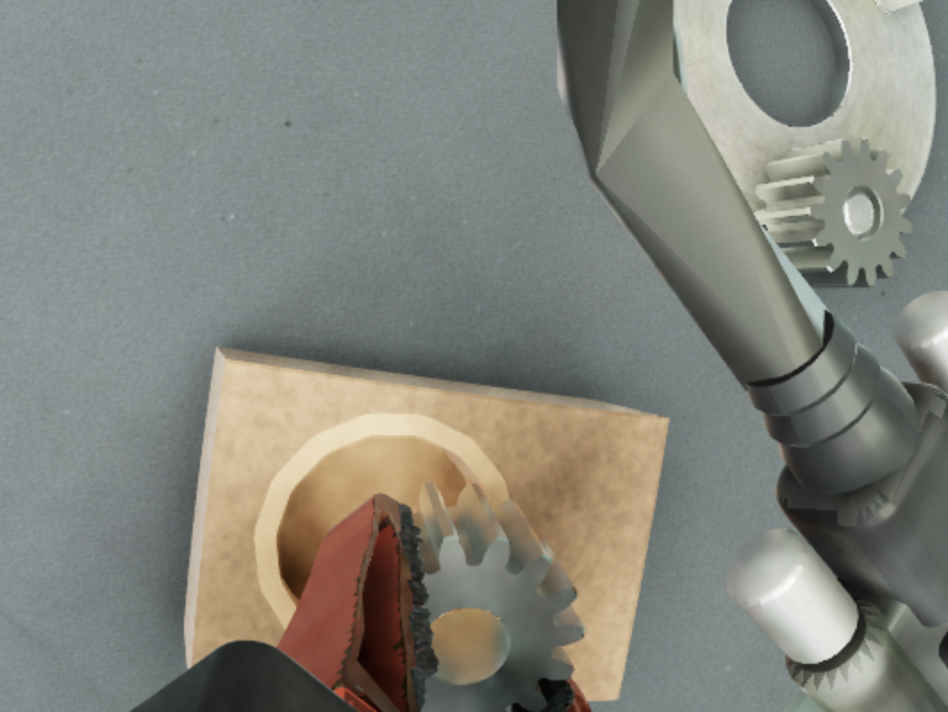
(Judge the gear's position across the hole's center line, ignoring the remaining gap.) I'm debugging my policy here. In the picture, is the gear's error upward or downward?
Downward

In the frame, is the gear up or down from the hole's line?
It's down from the line in the frame.

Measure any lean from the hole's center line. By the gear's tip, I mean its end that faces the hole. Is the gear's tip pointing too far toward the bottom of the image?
No

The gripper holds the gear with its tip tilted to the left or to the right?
The tip is tilted to the right.

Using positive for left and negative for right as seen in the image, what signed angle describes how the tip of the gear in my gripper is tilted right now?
-9°

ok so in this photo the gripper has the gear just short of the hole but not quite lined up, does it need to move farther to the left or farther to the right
farther to the left

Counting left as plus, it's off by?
-6.4 mm
